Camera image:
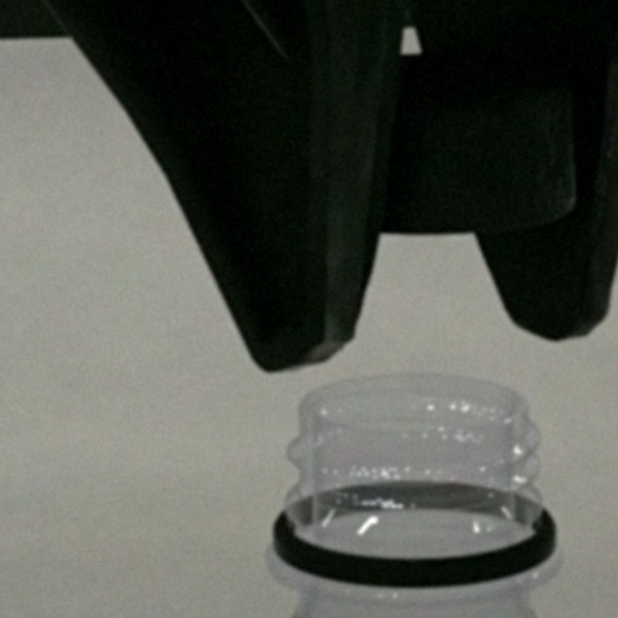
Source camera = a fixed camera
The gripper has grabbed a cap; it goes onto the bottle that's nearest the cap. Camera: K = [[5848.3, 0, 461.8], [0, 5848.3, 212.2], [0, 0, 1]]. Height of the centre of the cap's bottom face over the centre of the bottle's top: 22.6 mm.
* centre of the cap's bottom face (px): [433, 206]
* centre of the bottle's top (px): [413, 403]
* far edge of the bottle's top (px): [413, 372]
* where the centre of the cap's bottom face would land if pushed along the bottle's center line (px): [434, 411]

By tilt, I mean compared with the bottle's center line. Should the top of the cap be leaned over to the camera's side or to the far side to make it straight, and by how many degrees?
To the camera's side, 1.9 degrees.

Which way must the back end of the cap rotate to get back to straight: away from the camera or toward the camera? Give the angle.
Toward the camera, 1.9°

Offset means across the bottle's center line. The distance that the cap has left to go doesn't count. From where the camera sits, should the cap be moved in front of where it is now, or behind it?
behind

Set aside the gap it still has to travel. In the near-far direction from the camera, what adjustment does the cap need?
Move it farther from the camera.

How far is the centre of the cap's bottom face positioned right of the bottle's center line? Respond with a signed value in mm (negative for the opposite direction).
+2.3

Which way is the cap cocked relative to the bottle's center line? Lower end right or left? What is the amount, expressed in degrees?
right, 0.7°
